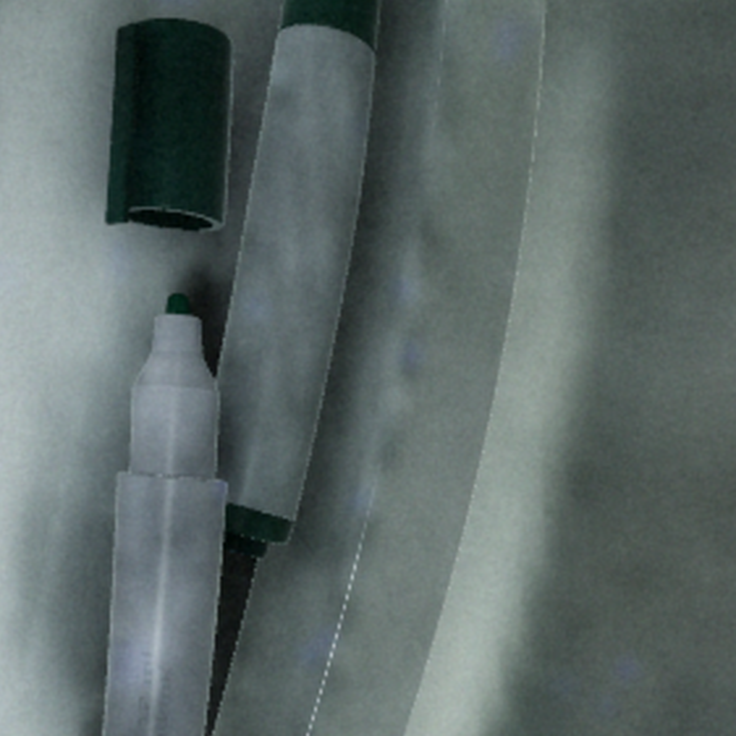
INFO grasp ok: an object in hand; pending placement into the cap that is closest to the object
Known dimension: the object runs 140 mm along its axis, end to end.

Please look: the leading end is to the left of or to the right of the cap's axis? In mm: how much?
Right, 2.4 mm

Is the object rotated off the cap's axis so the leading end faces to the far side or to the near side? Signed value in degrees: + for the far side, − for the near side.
4

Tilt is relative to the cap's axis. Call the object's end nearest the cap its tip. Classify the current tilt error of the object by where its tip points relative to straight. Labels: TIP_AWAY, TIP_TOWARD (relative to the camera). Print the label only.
TIP_AWAY

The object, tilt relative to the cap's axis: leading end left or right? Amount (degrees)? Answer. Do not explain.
Left, 3 degrees

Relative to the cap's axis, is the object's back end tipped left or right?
Right
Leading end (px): (178, 293)
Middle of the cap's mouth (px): (168, 219)
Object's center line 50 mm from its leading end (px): (164, 598)
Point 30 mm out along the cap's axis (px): (153, 398)
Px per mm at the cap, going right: 6.4
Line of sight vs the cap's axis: 78 degrees
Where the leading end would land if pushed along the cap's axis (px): (184, 221)
